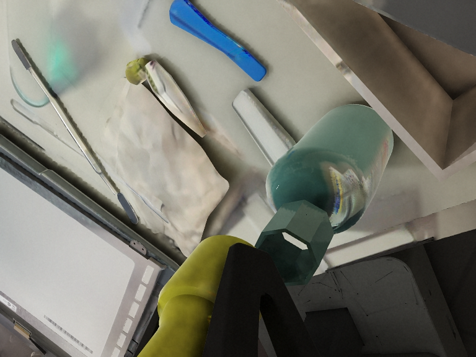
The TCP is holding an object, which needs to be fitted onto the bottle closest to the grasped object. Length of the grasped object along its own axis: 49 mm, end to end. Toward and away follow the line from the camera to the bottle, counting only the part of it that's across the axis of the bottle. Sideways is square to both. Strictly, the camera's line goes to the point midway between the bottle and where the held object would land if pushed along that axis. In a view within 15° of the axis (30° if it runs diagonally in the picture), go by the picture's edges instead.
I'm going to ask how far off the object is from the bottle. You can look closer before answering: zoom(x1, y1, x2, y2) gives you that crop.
zoom(100, 127, 330, 357)
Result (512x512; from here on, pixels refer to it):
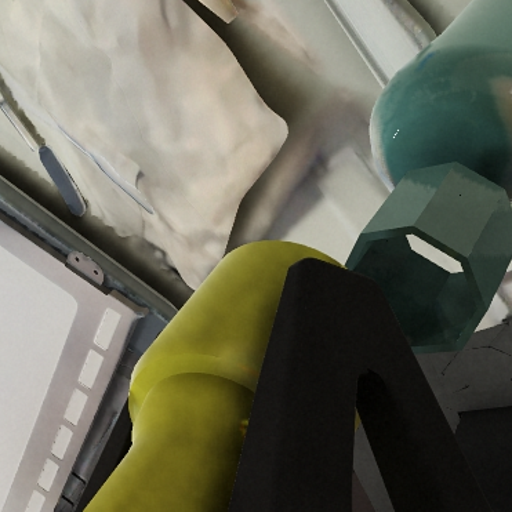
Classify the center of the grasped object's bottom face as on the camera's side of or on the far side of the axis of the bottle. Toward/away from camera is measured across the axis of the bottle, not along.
Far side
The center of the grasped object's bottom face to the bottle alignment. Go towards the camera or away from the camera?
Towards
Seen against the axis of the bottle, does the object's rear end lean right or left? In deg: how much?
2 degrees right
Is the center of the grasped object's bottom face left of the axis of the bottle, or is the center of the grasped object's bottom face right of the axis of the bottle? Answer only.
Left
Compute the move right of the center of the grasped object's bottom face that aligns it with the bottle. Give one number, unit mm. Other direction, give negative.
11
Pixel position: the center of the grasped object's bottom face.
[301, 319]
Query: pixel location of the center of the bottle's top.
[411, 292]
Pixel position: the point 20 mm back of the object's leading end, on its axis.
[239, 411]
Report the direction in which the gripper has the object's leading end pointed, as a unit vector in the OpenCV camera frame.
[0.40, -0.42, 0.82]
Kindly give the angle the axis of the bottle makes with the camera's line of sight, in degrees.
39
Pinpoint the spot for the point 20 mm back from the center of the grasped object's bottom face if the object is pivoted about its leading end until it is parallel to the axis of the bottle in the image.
[235, 406]
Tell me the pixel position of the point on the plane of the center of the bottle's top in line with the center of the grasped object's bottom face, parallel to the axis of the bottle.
[335, 273]
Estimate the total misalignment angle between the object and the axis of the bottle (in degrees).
2
